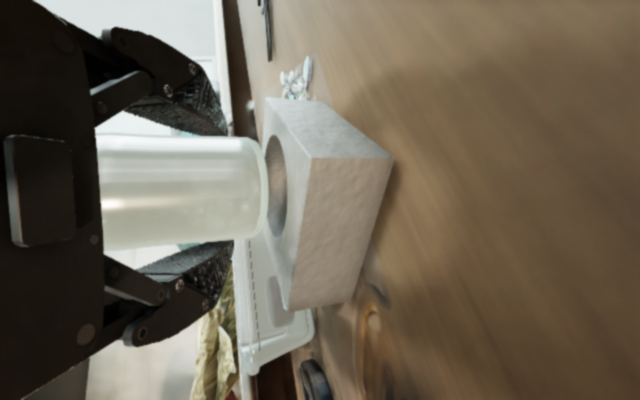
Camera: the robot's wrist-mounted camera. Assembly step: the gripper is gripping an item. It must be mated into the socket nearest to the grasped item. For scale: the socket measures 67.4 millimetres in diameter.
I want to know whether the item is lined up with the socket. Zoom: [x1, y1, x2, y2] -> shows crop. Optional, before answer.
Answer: [110, 60, 360, 310]
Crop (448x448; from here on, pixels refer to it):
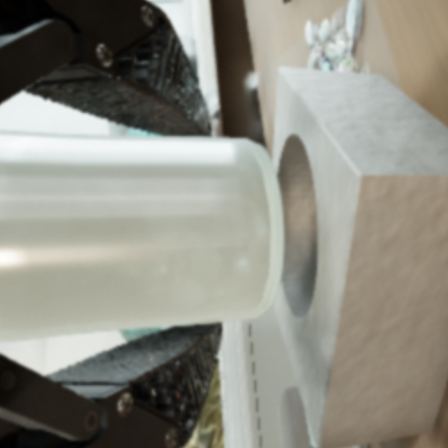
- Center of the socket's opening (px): [293, 227]
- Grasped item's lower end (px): [264, 229]
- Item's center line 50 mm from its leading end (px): [118, 233]
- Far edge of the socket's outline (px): [275, 228]
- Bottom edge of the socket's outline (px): [296, 319]
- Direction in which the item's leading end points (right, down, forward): [0.90, -0.05, 0.43]
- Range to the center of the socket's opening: 19.6 cm
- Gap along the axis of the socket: 8.7 mm
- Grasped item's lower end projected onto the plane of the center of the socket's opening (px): [287, 228]
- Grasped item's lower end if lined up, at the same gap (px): [269, 228]
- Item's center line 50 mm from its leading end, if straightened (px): [118, 233]
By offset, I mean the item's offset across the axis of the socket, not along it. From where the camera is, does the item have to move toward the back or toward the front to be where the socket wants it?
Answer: front
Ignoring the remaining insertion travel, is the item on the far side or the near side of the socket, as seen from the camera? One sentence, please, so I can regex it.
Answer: It is on the far side.
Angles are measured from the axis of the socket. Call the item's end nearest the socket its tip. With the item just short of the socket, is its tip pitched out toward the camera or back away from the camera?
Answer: Back away from the camera
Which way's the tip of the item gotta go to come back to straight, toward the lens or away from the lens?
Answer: Toward
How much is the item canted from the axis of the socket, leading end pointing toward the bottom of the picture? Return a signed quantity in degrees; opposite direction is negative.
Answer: 0
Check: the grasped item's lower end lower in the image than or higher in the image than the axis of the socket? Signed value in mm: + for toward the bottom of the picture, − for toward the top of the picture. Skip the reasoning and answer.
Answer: 0.3
